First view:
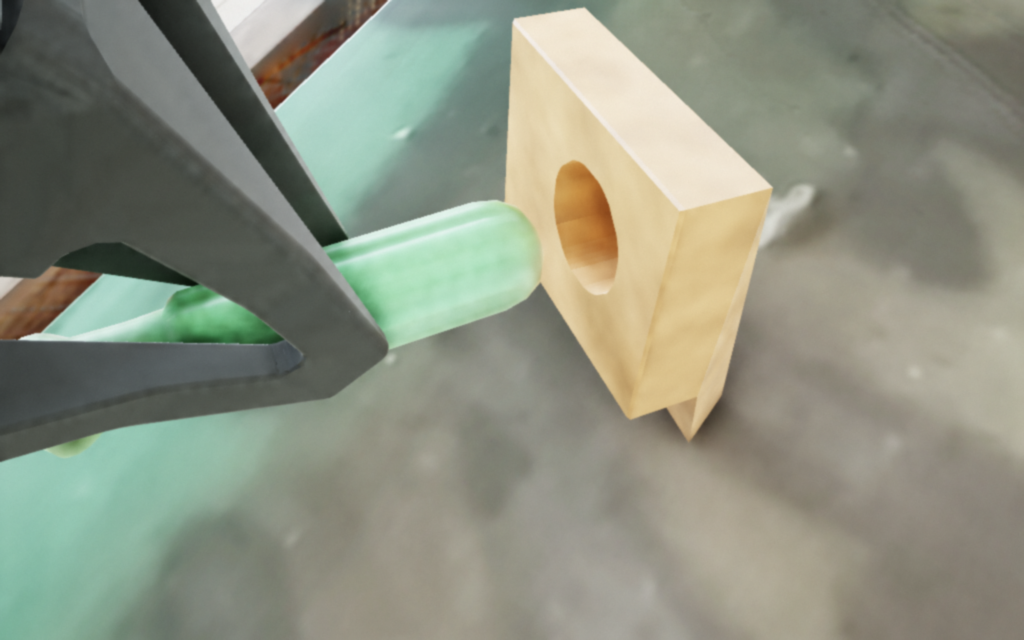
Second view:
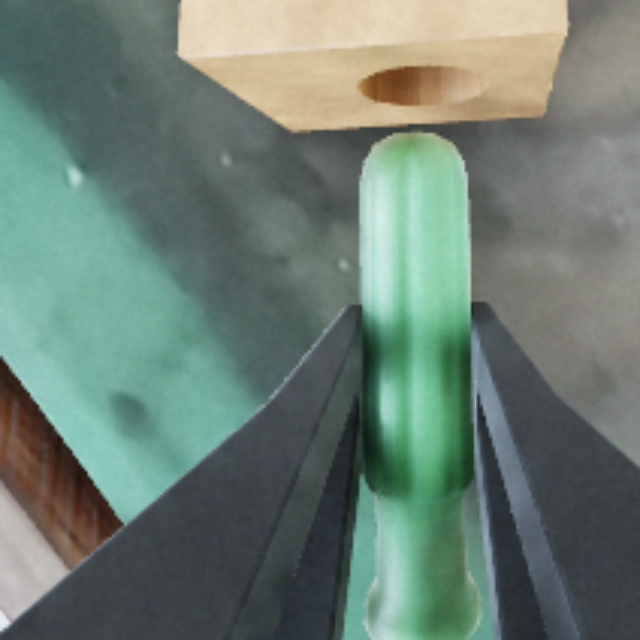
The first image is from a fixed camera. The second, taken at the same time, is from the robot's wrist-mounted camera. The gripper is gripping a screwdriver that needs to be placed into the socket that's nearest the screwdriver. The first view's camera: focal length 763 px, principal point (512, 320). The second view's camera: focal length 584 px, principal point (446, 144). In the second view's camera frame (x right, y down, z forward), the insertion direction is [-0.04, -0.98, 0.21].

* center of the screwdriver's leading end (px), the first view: (536, 241)
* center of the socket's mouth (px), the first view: (583, 229)
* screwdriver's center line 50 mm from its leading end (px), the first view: (251, 332)
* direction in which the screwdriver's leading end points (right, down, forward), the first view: [0.93, -0.31, 0.21]
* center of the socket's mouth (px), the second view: (423, 88)
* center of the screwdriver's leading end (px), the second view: (413, 133)
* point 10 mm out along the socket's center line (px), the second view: (425, 141)
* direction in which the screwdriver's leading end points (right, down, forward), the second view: [-0.03, -0.99, 0.11]
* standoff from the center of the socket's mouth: 8 mm
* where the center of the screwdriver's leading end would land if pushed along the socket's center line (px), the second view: (412, 92)
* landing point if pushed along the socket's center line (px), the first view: (576, 231)
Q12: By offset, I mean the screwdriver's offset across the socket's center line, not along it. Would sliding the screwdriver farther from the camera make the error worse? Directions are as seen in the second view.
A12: Yes
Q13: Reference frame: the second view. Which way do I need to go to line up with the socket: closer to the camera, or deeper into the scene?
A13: Closer to the camera.
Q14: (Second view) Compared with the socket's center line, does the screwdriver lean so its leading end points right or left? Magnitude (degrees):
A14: right, 0.6°
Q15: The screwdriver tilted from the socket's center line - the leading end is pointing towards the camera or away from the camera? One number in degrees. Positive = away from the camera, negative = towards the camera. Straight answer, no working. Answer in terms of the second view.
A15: -6.0
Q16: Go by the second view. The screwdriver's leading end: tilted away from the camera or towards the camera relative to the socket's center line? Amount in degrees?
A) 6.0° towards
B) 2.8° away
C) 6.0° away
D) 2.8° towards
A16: A
